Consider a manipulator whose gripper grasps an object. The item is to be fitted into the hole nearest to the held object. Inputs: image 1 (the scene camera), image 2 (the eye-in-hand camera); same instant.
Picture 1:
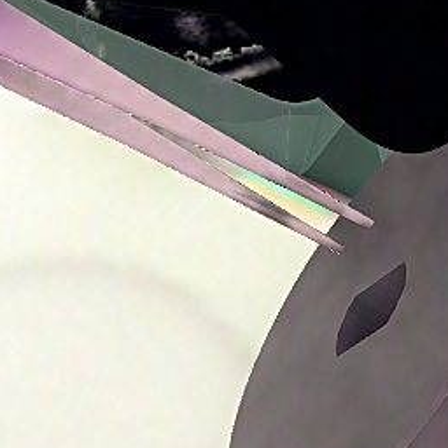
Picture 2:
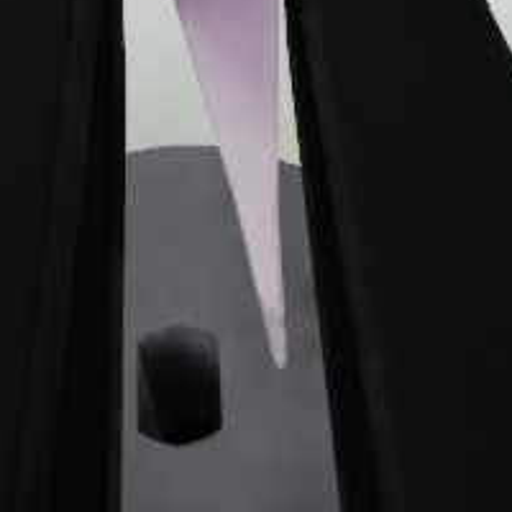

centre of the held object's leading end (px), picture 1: [356, 237]
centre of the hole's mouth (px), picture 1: [370, 309]
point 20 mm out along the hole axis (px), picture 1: [175, 193]
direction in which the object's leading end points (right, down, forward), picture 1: [0.88, 0.44, 0.19]
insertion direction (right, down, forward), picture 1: [0.85, 0.46, 0.24]
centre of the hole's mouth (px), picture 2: [178, 384]
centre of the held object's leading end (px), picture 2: [278, 334]
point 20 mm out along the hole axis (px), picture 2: [148, 264]
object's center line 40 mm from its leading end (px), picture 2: [232, 24]
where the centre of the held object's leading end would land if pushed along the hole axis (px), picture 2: [280, 345]
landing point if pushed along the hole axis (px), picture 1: [374, 248]
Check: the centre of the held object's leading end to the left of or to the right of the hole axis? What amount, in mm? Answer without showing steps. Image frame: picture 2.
right, 8.7 mm
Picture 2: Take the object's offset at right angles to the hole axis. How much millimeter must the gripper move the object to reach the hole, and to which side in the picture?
8.7 mm to the left
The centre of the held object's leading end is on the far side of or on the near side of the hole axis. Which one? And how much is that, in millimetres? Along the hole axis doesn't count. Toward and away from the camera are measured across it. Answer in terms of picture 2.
far side, 1.6 mm
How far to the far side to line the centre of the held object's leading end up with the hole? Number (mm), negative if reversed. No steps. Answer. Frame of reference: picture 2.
-1.6
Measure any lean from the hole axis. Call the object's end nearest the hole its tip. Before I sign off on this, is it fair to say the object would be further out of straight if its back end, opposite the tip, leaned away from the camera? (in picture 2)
Yes
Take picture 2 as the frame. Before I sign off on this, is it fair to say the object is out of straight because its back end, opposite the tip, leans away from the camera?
Yes
